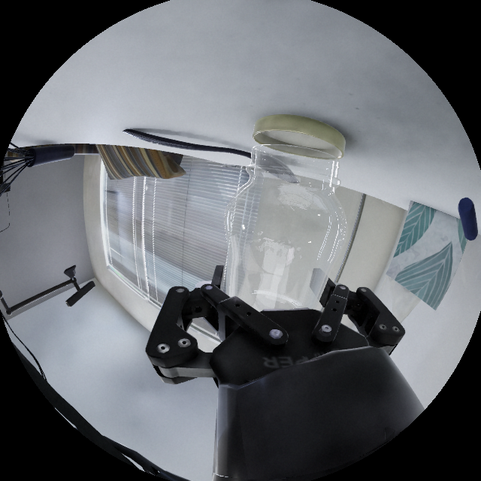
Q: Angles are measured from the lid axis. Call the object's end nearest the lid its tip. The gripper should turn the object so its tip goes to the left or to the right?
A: So the tip goes to the right.

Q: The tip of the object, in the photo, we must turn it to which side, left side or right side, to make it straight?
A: right

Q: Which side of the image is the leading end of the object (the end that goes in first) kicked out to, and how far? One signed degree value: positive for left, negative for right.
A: 4°

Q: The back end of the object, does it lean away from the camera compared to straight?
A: Yes

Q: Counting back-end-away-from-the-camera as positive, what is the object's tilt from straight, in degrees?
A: 4 degrees
